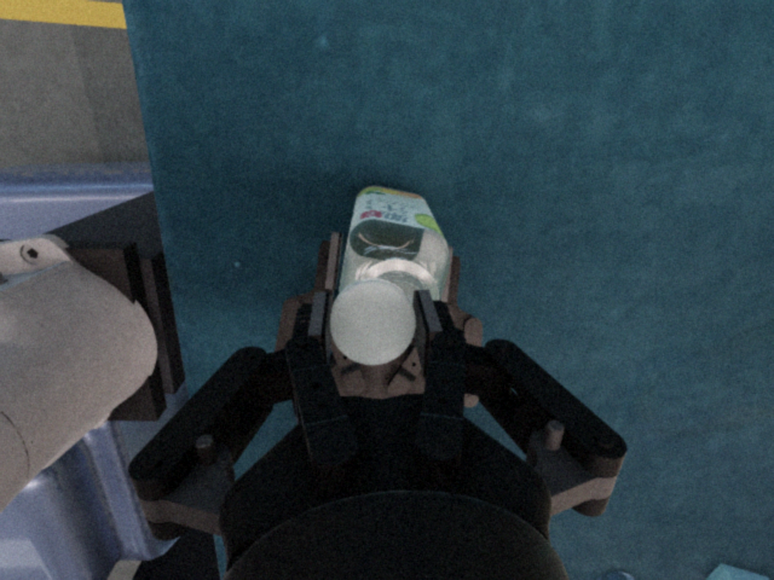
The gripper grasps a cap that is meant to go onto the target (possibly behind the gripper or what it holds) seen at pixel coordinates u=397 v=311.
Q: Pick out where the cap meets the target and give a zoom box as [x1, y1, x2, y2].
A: [290, 230, 460, 400]
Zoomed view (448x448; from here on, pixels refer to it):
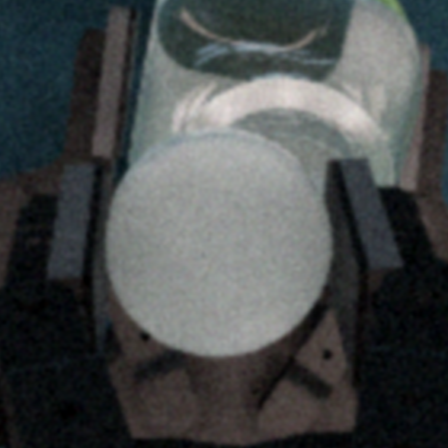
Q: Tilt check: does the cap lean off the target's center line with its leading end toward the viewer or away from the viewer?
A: Away
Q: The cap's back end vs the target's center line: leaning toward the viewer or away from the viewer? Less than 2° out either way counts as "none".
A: Toward
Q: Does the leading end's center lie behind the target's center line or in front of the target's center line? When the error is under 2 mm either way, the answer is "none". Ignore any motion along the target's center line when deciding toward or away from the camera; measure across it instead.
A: none
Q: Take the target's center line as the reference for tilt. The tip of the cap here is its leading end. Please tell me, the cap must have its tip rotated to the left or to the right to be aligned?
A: To the right.
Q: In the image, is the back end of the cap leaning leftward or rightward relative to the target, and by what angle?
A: Rightward, 3°
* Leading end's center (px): (216, 235)
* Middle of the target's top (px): (282, 216)
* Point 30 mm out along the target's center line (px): (289, 295)
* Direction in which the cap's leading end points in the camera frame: [-0.07, -0.12, 0.99]
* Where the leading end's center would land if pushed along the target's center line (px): (217, 221)
